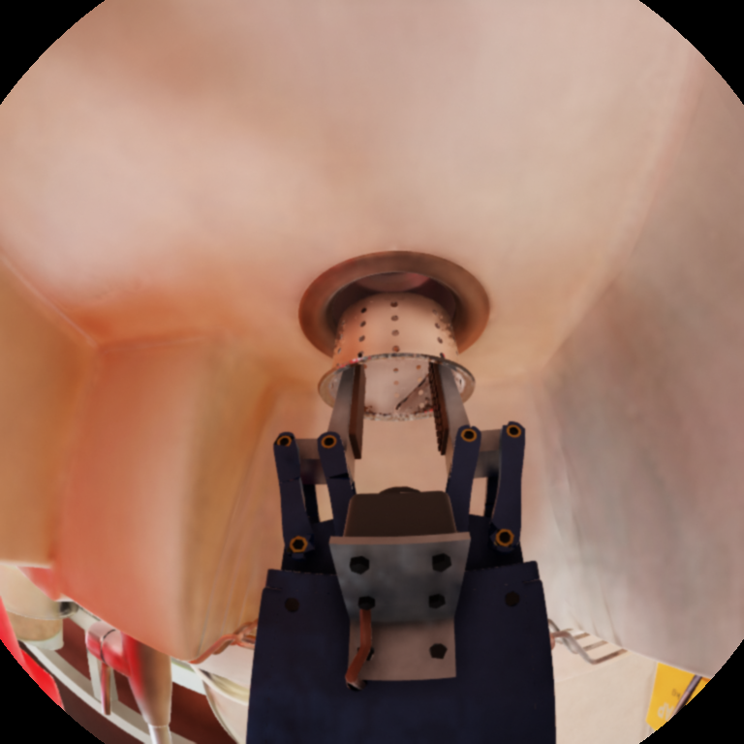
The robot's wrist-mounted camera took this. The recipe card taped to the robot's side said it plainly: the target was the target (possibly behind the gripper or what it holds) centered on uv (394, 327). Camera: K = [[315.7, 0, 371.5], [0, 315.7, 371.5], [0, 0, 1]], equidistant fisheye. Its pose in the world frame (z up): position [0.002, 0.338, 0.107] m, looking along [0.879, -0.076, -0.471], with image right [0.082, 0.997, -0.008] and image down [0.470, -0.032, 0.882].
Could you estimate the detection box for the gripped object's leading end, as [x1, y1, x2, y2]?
[339, 289, 450, 355]
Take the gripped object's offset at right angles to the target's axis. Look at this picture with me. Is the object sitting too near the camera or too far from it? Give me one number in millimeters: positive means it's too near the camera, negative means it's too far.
+6 mm
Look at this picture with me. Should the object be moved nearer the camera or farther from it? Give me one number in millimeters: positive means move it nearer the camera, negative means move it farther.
-6 mm
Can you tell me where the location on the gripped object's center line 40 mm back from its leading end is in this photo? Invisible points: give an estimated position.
(396, 391)
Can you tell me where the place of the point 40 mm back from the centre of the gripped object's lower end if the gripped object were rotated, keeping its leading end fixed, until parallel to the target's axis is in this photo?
(397, 391)
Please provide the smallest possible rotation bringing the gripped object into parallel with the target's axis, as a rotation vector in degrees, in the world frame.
[0, 0, 0]
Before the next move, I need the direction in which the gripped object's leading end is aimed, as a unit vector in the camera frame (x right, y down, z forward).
[0.01, -0.88, 0.47]
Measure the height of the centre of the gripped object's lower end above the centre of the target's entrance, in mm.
4 mm
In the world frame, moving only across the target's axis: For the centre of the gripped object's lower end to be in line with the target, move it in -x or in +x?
+x
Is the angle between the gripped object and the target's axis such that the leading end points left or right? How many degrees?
0 degrees
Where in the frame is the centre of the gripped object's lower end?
(394, 327)
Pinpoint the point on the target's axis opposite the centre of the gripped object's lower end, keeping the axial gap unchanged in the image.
(395, 333)
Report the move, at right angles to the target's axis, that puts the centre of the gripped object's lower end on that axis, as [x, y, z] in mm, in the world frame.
[5.8, 0.1, 0.0]
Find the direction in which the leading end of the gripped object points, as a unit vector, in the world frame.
[0.00, 0.00, -1.00]
